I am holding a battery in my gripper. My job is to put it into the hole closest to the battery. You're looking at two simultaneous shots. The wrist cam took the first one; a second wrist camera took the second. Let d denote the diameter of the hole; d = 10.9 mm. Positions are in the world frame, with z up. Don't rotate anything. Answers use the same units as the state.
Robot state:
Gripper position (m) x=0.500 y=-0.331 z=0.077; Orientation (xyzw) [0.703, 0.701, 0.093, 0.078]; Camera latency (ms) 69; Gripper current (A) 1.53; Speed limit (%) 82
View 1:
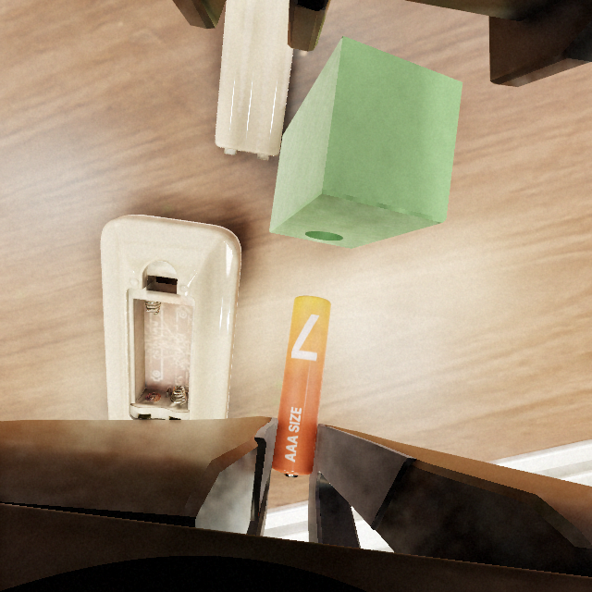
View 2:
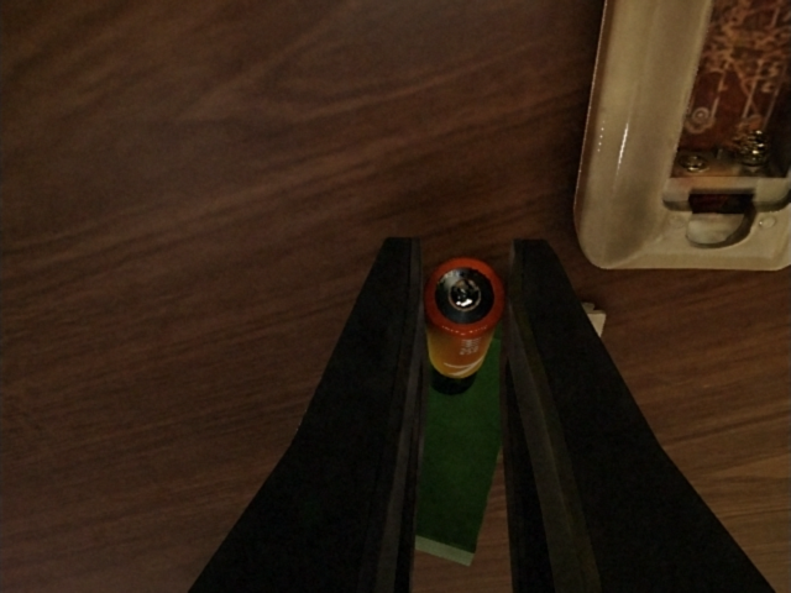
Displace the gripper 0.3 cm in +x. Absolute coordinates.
x=0.503 y=-0.331 z=0.077

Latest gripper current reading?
1.53 A
